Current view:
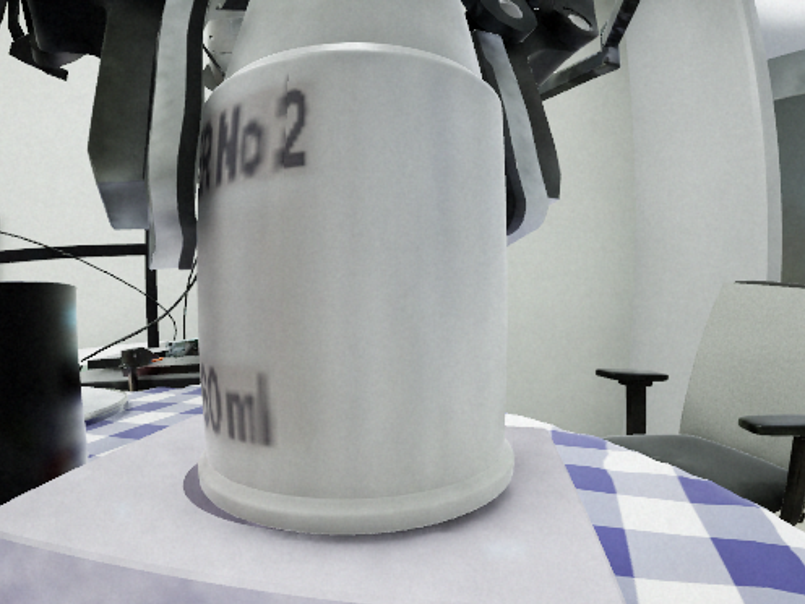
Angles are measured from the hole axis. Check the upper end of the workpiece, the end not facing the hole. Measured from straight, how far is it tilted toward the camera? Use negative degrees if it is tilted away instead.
3.4°
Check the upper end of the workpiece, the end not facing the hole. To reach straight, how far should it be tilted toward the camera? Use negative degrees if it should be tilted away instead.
-3.4°
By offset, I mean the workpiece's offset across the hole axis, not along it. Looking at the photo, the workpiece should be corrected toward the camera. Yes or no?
No
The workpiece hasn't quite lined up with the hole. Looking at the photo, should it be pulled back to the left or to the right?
It should be pulled back to the left.
